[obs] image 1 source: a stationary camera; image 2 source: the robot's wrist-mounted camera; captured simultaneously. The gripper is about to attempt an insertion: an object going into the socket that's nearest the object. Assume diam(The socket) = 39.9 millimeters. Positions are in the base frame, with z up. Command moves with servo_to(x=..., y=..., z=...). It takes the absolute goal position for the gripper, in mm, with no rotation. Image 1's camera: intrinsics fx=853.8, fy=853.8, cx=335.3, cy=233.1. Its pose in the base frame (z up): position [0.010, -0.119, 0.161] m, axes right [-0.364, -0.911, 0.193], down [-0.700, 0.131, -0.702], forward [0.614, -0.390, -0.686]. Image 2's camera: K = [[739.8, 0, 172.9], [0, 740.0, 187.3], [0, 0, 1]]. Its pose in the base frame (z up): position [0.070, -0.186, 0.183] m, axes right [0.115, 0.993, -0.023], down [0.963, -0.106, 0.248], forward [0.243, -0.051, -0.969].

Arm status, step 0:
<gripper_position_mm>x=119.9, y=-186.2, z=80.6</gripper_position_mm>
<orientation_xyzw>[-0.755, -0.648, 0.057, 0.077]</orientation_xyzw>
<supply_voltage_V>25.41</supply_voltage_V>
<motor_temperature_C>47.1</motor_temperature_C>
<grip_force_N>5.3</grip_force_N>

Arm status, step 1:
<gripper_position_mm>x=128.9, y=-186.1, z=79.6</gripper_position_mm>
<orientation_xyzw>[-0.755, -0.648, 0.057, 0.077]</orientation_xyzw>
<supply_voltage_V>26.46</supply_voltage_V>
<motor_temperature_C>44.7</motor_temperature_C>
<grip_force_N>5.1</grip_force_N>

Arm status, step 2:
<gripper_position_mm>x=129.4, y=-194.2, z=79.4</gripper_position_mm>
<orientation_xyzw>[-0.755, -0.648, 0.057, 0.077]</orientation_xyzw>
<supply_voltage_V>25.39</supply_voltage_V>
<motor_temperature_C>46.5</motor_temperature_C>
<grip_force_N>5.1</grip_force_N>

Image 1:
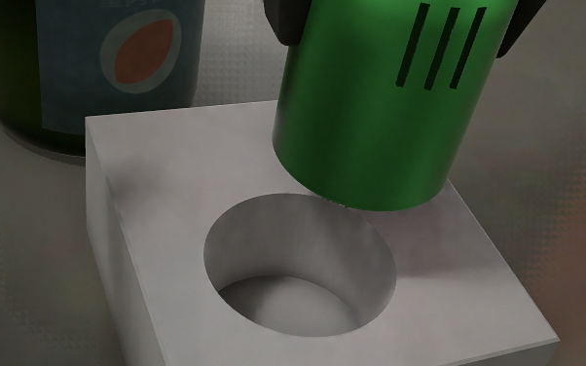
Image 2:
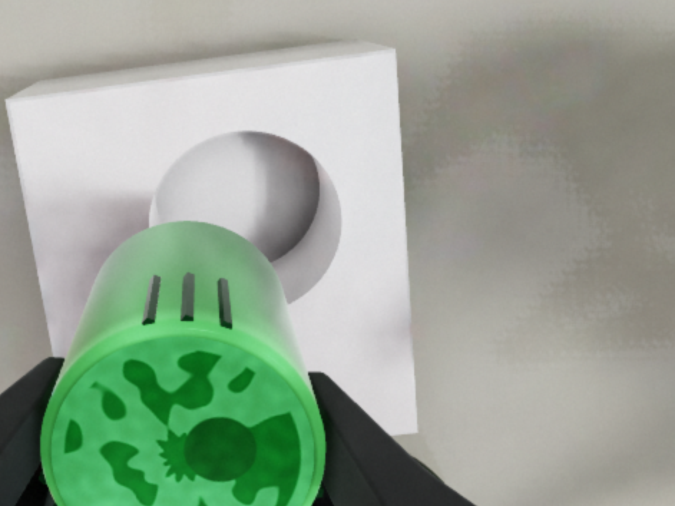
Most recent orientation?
[-0.755, -0.648, 0.057, 0.077]
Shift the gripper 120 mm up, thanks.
servo_to(x=129.4, y=-194.2, z=199.4)
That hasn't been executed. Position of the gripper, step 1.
x=128.9, y=-186.1, z=79.6
